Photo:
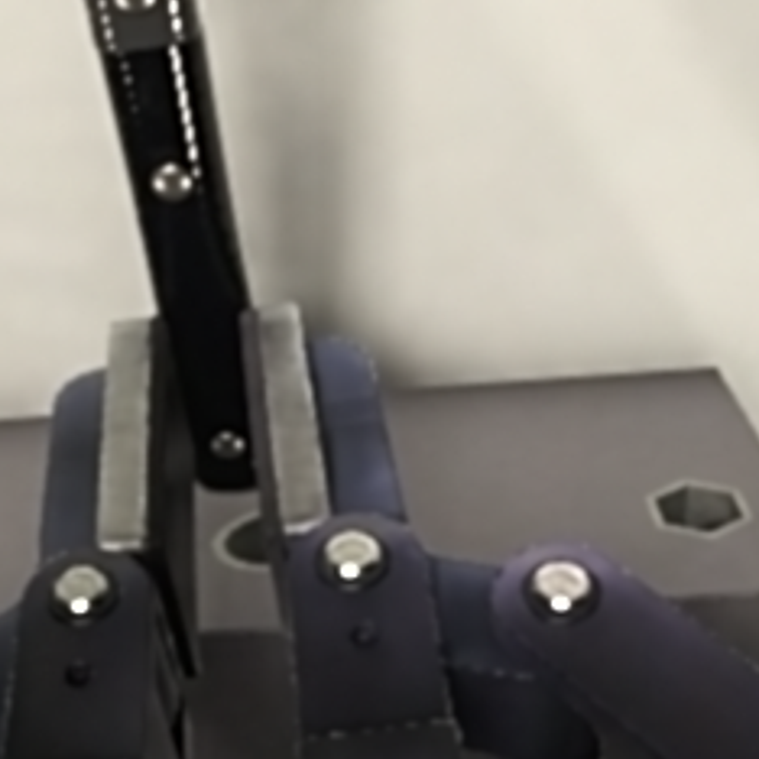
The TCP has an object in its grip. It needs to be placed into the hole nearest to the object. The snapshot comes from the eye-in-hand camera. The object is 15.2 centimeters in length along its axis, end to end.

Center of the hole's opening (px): (286, 538)
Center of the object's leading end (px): (241, 486)
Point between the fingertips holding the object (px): (218, 373)
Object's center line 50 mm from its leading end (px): (178, 176)
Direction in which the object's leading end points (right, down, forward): [0.11, 0.68, 0.72]
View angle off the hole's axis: 58°
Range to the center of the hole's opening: 18.1 cm
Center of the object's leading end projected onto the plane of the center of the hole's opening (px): (251, 559)
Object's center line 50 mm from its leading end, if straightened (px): (194, 116)
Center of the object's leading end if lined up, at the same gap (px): (277, 466)
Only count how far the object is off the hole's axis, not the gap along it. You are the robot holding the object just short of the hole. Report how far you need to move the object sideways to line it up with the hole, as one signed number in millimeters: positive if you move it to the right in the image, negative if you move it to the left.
+5 mm
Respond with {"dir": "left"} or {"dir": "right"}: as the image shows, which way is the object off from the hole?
{"dir": "left"}
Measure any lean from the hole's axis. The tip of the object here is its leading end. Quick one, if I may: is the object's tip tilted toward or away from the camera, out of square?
Away
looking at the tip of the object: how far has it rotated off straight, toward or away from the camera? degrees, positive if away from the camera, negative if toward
+19°
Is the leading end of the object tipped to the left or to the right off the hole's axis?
Right
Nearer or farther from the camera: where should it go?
farther
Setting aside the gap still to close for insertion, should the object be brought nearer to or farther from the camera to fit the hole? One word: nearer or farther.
farther
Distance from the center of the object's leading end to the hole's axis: 7 mm
